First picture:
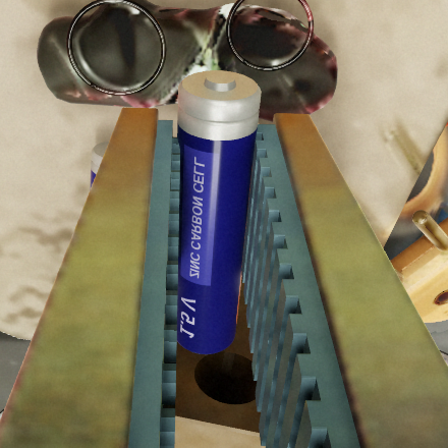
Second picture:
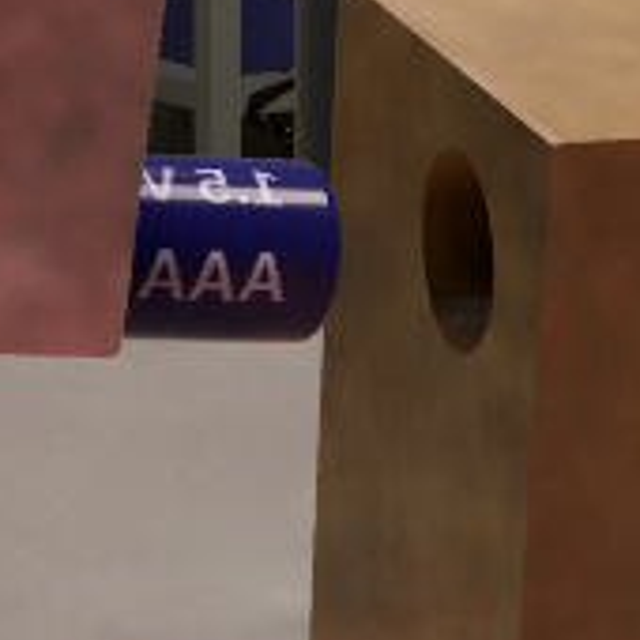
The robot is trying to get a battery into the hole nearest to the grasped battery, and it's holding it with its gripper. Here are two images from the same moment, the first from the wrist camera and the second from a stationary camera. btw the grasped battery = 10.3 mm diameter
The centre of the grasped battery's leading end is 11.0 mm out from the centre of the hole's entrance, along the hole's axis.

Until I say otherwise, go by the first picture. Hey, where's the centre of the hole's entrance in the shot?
(229, 376)

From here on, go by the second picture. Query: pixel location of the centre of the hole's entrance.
(456, 250)

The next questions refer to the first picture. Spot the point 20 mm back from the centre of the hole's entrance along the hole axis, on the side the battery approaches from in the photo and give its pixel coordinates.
(249, 285)

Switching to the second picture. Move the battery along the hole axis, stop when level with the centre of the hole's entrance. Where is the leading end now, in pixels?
(492, 240)

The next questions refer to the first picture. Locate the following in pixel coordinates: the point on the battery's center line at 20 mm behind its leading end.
(210, 236)

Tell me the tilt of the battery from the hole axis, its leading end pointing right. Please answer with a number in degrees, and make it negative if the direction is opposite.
4

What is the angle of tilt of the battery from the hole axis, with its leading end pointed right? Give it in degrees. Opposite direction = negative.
4

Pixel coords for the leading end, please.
(204, 332)

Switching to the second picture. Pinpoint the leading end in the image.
(309, 251)

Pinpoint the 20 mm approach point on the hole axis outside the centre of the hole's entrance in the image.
(132, 269)

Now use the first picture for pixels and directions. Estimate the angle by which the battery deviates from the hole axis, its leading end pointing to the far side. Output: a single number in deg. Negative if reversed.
7

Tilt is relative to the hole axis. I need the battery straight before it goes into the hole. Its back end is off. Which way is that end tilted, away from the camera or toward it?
Toward the camera.

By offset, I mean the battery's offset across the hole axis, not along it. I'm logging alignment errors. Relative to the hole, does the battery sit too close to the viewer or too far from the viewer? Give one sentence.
It sits too close to the viewer.

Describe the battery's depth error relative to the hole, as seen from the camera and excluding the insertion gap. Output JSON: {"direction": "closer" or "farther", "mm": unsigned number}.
{"direction": "closer", "mm": 2.9}

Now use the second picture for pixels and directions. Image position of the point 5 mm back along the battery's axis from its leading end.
(227, 249)

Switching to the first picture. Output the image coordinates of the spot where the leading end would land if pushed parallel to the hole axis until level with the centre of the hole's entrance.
(195, 381)
